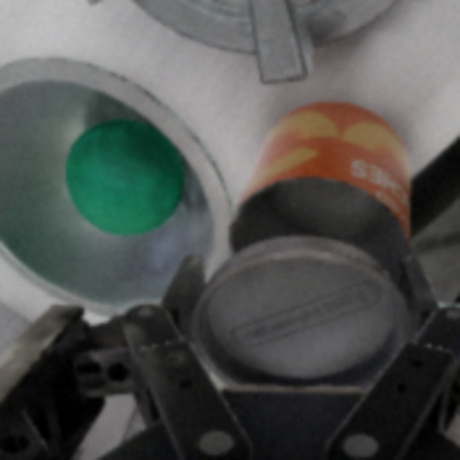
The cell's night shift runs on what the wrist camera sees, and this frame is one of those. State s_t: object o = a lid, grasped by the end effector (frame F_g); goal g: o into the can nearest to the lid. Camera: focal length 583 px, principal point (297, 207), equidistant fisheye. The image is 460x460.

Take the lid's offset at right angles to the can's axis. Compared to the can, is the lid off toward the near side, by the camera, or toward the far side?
Toward the near side, 3.5 mm.
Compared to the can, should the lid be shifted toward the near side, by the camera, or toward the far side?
Toward the far side, 3.5 mm.
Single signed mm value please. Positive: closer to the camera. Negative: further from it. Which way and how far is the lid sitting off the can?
3.5
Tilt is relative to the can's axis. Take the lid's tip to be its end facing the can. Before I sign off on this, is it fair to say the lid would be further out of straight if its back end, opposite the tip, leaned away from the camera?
No
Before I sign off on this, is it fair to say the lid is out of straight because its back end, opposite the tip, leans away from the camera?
No
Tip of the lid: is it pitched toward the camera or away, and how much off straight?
Away, 5°
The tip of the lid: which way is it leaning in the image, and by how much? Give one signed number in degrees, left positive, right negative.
8°
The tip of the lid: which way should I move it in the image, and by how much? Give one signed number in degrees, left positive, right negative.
-8°
